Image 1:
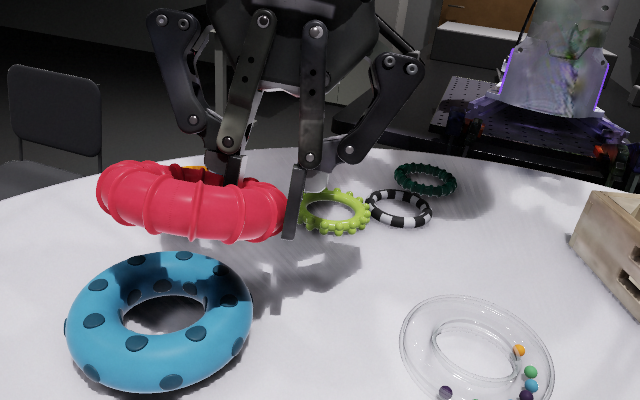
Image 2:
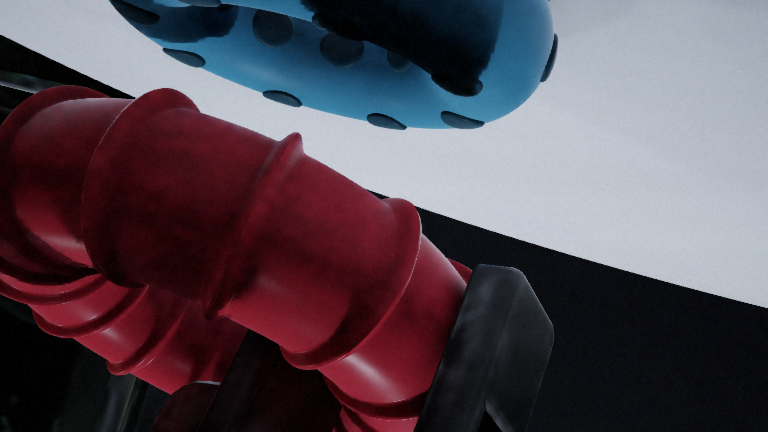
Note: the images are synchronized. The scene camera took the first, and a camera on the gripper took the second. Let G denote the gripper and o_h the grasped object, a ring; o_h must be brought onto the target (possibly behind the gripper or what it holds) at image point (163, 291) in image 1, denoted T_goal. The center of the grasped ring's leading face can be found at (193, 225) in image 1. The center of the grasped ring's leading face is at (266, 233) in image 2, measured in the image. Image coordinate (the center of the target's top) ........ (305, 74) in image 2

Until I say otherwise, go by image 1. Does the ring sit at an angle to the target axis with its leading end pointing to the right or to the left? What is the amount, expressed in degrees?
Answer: Left, 11.0 degrees

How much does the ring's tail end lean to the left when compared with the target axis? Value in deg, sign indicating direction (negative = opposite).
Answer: -11.0

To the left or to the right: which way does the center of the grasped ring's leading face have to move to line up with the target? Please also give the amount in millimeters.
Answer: Left, 17.4 mm

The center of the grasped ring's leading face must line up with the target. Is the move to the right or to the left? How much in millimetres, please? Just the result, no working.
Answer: Left, 17.4 mm

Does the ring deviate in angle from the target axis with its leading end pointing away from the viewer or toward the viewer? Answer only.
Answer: Toward

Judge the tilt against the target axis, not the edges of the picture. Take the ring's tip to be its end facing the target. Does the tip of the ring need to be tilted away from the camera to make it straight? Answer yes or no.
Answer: yes

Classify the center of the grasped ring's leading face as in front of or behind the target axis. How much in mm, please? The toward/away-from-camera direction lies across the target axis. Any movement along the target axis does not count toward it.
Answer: Behind, 9.4 mm

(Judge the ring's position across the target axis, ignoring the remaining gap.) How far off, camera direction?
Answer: 9.4 mm too far from the camera.

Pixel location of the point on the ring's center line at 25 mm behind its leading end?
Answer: (201, 179)

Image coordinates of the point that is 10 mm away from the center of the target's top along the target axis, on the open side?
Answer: (162, 277)

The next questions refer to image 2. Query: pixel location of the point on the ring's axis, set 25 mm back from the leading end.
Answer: (203, 355)

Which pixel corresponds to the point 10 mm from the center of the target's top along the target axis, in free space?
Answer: (292, 119)

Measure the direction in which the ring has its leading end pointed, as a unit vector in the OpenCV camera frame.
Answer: [0.36, -0.82, 0.45]

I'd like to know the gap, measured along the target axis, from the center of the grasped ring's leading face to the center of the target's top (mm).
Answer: 35.3 mm

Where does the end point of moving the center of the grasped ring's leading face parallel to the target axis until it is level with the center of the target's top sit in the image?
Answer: (317, 51)

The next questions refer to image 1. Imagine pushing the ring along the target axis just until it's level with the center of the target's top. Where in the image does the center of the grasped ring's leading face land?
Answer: (195, 277)

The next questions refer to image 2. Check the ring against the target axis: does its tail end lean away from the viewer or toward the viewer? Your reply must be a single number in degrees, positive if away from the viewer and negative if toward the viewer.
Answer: -19.9

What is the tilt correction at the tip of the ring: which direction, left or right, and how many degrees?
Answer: Left, 10.4°

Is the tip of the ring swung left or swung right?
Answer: It's swung right.
